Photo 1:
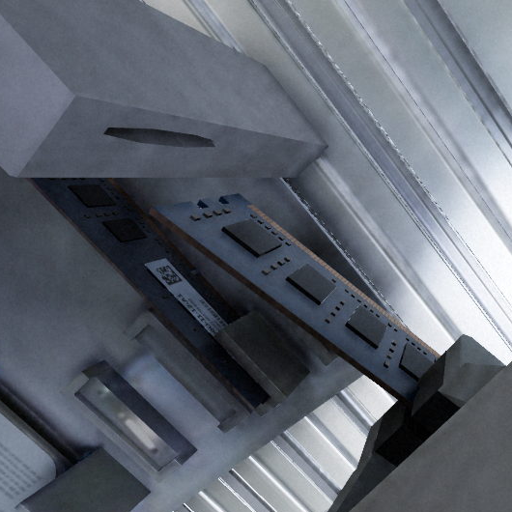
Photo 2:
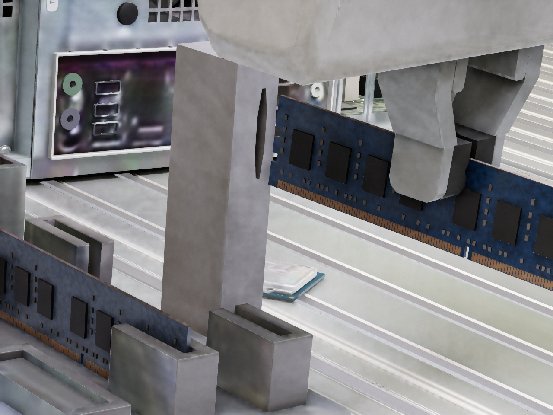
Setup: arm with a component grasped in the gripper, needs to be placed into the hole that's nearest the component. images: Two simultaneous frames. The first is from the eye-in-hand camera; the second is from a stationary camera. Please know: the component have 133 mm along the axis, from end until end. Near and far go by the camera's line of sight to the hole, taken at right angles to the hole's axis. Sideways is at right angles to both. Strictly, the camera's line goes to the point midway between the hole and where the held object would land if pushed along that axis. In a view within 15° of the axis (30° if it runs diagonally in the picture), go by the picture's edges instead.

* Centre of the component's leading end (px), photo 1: [201, 201]
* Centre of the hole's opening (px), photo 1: [171, 139]
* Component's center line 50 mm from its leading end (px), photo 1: [391, 350]
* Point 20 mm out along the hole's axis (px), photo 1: [243, 221]
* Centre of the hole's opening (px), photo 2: [260, 134]
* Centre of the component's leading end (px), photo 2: [275, 139]
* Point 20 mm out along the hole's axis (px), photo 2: [299, 148]
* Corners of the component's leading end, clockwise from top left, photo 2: [279, 94], [282, 94], [270, 183], [268, 184]
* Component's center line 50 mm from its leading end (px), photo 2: [397, 183]
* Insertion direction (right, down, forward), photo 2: [-0.62, -0.25, 0.74]
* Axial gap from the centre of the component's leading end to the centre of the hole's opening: 12.1 mm
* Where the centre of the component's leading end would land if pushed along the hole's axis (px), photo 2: [252, 131]
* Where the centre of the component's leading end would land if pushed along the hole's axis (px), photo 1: [156, 151]

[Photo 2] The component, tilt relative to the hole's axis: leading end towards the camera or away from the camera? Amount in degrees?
Towards, 11°

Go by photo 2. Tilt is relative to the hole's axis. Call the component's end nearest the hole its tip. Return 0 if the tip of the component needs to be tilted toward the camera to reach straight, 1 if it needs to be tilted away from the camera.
1

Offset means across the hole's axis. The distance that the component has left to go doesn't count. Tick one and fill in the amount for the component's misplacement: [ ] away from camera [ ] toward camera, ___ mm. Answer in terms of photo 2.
Toward camera, 3.9 mm
